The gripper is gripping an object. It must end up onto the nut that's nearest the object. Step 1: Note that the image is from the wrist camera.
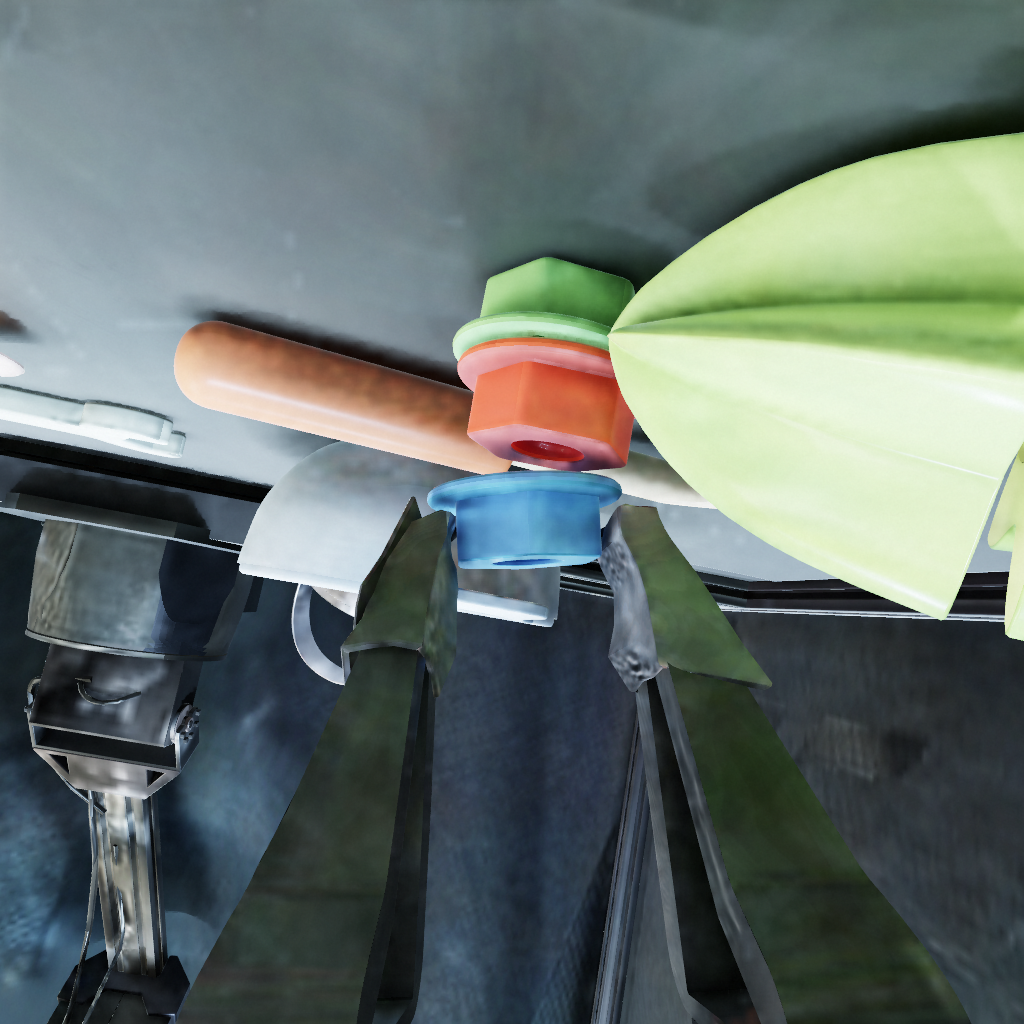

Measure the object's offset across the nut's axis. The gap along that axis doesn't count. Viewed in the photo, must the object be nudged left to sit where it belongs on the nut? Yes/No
No

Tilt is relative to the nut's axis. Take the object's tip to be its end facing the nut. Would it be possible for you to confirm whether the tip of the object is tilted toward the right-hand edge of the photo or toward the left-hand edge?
It is tilted toward the left-hand edge.

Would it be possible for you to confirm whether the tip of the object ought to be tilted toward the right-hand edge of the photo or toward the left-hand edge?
It ought to be tilted toward the right-hand edge.

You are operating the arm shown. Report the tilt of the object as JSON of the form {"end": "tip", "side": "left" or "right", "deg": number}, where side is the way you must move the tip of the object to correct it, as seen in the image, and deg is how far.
{"end": "tip", "side": "right", "deg": 12}

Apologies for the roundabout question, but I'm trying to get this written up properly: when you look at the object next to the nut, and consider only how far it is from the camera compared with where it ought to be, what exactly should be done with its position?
Move it closer to the camera

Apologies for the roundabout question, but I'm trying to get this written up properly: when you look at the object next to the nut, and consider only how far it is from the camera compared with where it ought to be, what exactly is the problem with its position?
It's too far from the camera
